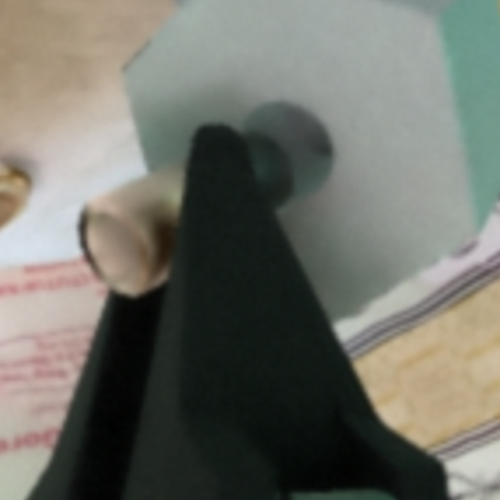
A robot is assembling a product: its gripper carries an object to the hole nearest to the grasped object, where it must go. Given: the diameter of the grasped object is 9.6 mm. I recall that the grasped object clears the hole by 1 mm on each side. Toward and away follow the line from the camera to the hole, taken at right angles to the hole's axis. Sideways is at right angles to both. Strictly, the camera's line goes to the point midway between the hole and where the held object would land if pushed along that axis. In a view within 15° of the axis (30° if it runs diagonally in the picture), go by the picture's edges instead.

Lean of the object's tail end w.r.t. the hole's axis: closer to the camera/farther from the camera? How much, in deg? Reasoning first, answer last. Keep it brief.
Leading end at [258, 171]
20 mm back along its center line: [116, 246]
If it were straight, that would be at [145, 258]
The difference has a component of 18.1 px farther from the camera
At about 8.0 px/mm, that's 18.1 / 8.0 = 2.3 mm
Its tail end leans asin(2.3 / 20) = 7° that way, so its leading end points closer to the camera
So: Farther, 7 deg
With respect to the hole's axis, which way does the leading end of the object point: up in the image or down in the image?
Down
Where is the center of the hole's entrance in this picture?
[285, 150]
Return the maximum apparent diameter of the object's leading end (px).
90 px
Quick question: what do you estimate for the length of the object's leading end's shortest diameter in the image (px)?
68 px
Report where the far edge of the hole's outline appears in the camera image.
[252, 177]
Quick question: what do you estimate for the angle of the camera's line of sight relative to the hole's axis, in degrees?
34 deg
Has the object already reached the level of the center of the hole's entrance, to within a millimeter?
No
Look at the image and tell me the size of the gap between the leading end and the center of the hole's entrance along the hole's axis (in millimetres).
5.9 mm
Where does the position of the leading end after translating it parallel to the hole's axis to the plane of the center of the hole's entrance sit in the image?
[283, 151]
